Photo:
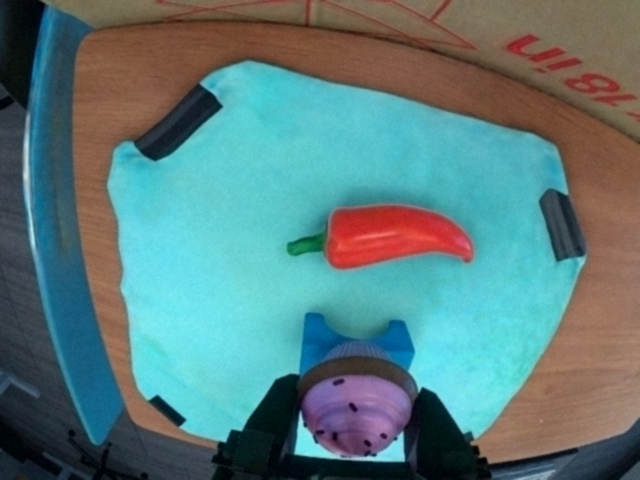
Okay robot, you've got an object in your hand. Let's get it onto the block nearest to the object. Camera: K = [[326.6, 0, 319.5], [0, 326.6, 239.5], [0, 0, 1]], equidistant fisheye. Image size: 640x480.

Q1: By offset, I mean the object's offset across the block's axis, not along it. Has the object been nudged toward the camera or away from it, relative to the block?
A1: Toward it
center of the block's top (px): (356, 370)
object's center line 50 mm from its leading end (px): (354, 453)
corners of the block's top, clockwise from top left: (304, 344), (416, 352), (401, 391), (300, 384)
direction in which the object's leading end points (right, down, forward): [0.11, -0.38, 0.92]
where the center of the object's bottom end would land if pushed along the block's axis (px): (356, 350)
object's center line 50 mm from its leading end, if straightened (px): (364, 453)
